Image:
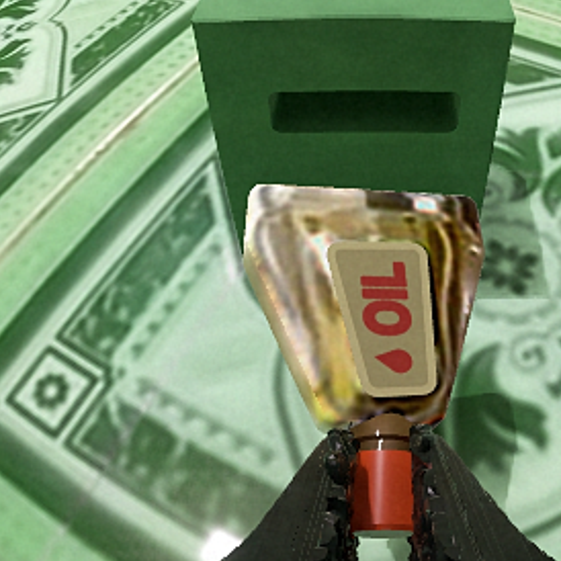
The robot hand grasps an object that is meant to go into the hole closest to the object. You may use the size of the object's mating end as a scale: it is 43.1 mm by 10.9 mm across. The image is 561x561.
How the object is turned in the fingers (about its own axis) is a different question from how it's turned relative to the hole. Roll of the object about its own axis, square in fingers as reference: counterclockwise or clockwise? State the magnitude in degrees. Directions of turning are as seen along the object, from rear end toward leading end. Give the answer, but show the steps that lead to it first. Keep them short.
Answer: Across its leading end, its midline runs from (249,196) to (468,208)
Square in the fingers, that would run from (250,210) to (473,194)
So it's rolled about 12° clockwise
So: Clockwise, 12°

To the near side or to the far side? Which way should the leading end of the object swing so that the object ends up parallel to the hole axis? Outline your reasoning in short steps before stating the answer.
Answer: If it were straight, the object would be seen about 47° from end-on
It's seen about 54° from end-on
Its rear end leans 54 - 47 = 7° to the far side, so its leading end points to the near side
So: Far side

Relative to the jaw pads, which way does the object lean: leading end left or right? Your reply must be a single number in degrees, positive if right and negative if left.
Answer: -6

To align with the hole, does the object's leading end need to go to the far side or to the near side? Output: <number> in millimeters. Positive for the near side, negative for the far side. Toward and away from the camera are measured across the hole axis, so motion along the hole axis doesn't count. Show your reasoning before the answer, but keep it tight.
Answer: Leading end at (362,202), hole at (364,111)
Gap along the axis ≈ 36.3 mm
Pushed straight in, it lands at (363,85)
Its miss has a component of 26.8 px to the near side
Scale that way ≈ 3.38 px/mm
Offset = 26.8 / 3.38 = 7.9 mm
So: -7.9

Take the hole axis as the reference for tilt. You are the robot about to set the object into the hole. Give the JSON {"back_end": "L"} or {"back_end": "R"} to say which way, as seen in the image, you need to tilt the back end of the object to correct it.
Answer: {"back_end": "L"}

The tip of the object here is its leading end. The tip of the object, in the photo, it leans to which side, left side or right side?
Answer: left

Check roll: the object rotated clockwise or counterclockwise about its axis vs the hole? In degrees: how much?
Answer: Clockwise, 11°

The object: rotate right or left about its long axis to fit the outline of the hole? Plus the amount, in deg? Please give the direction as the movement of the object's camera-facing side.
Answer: Left, 11°
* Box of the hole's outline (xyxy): [266, 91, 462, 132]
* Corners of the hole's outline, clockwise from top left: (266,91), (462,91), (456,132), (272,132)
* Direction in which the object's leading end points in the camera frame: [-0.11, -0.83, 0.55]
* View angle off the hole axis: 39°
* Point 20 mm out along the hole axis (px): (363,171)
